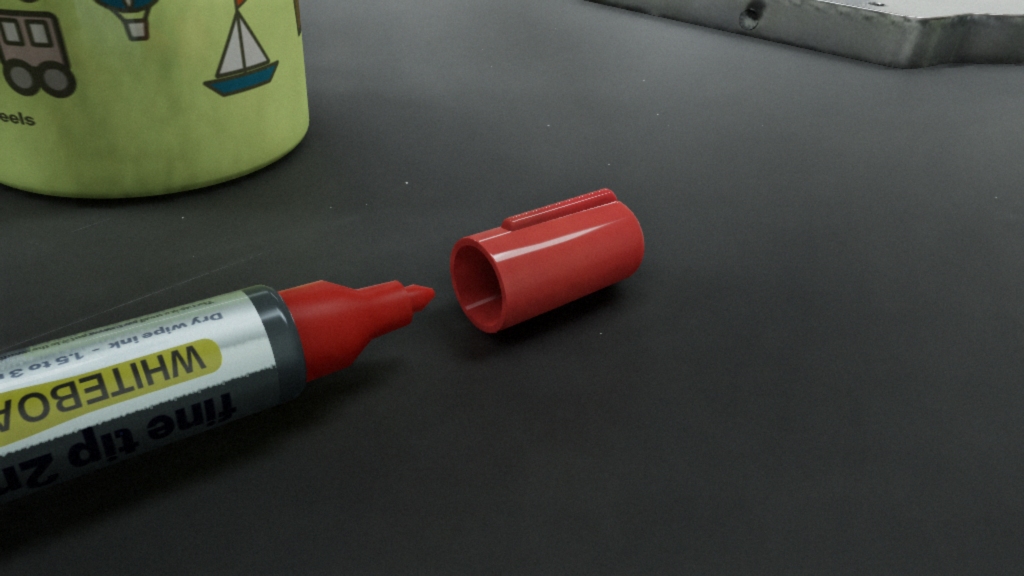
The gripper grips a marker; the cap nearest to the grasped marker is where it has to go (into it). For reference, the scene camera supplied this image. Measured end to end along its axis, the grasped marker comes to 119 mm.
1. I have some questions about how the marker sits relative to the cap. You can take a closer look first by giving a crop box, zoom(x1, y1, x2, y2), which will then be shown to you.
zoom(250, 140, 580, 470)
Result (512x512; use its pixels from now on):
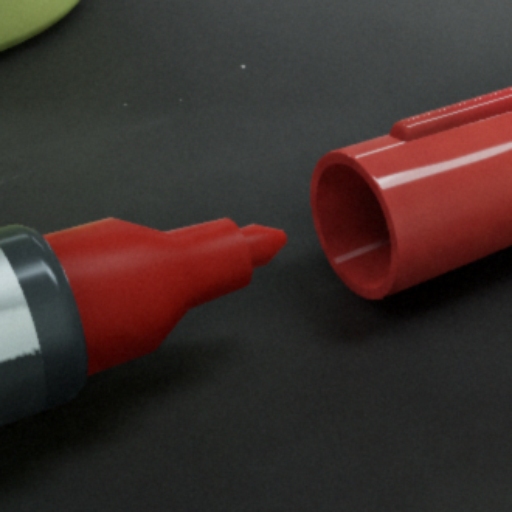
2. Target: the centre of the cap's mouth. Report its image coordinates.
[351, 226]
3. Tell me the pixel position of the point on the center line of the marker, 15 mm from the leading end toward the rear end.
[159, 276]
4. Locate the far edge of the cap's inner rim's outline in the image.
[322, 236]
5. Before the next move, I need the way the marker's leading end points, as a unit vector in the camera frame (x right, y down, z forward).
[0.80, -0.27, 0.53]
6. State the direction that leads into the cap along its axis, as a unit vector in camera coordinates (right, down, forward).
[0.80, -0.29, 0.53]
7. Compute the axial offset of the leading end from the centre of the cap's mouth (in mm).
9.7
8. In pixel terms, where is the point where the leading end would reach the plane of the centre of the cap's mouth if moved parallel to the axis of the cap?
[359, 211]
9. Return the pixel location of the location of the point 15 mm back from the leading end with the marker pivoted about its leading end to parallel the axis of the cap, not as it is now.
[160, 279]
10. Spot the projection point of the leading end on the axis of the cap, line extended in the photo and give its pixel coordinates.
[279, 252]
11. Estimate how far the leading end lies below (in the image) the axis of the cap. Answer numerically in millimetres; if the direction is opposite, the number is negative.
-1.4
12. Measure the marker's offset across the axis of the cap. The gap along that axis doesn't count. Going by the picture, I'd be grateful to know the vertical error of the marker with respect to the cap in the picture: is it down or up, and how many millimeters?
Up, 1.4 mm
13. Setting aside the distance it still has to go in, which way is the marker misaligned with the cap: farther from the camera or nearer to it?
Nearer
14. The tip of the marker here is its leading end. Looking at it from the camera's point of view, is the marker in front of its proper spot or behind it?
front
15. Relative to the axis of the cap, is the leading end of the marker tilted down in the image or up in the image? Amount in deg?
1° down
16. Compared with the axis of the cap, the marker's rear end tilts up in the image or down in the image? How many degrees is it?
1° up
